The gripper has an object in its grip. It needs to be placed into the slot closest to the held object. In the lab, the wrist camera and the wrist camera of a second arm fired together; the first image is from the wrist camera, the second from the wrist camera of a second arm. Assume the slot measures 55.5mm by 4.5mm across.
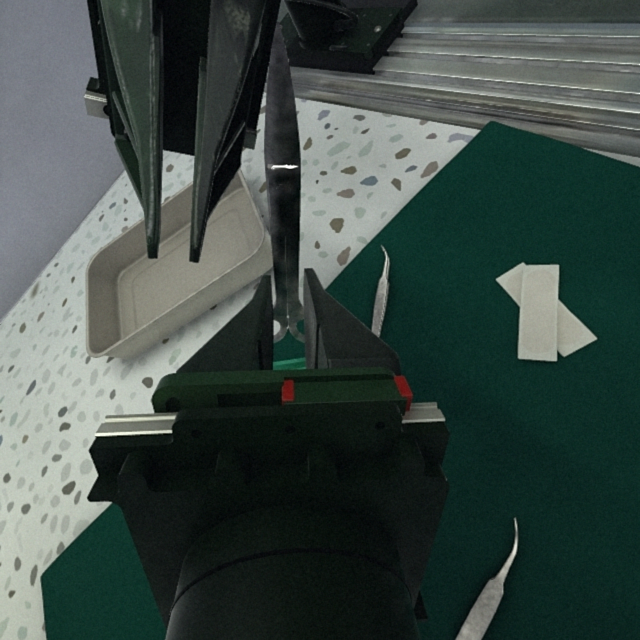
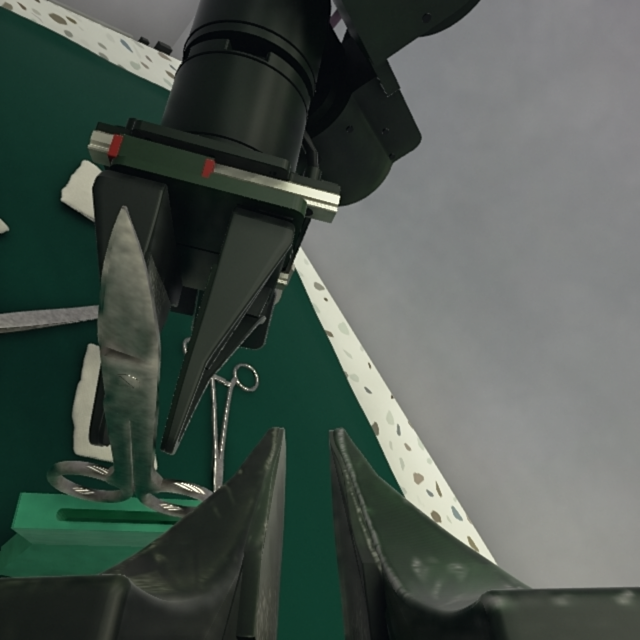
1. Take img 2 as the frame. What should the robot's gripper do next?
Swing the object's rear end 6° down in the image, pivoting on its leading end. Roll it 8° counterclockwise, as seen from its rear end. Move the object 0.6 mm down in the image. Then guide it straight in.
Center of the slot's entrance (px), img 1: (290, 366)
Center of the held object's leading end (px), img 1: (289, 343)
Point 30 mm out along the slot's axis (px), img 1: (288, 330)
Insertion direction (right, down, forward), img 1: [-0.02, 0.73, 0.69]
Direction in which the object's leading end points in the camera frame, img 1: [-0.04, 0.66, 0.75]
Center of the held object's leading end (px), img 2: (135, 504)
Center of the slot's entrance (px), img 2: (136, 517)
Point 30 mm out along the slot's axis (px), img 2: (133, 500)
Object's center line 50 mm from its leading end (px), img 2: (133, 448)
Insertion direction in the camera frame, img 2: [-0.26, 0.48, 0.84]
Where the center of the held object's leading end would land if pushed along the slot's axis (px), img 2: (137, 515)
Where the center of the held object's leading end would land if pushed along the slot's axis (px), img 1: (290, 367)
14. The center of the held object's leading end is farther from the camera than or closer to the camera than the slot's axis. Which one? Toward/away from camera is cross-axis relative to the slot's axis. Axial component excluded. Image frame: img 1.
Closer
